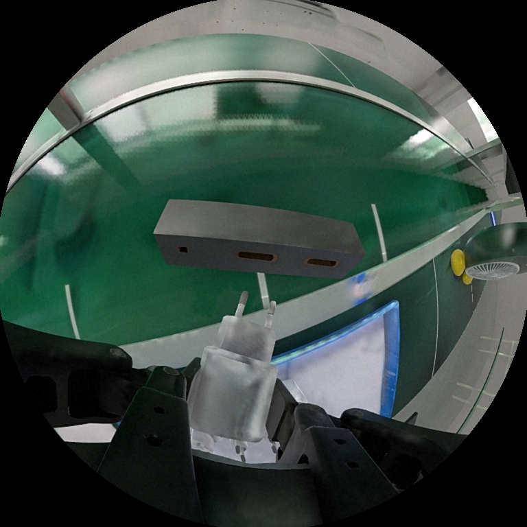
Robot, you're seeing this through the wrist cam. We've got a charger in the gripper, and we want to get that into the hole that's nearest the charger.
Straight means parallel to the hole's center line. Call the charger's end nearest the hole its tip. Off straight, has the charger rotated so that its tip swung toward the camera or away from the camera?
Away from the camera
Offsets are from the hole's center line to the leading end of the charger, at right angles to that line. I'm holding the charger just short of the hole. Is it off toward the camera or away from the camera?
It's off toward the camera.
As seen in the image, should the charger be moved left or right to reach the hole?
Left
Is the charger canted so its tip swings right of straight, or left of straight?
Right
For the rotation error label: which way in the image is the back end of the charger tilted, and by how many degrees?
Left, 15°
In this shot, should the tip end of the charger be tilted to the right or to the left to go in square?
It should be tilted to the left.
